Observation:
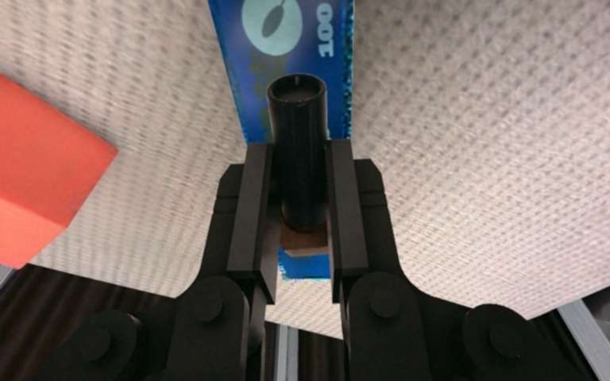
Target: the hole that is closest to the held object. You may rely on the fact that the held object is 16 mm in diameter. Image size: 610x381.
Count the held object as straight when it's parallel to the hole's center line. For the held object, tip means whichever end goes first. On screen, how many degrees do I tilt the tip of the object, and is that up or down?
27°, up

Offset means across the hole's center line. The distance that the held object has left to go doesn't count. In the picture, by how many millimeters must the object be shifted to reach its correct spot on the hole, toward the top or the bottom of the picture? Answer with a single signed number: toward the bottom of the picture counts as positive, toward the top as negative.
-2 mm
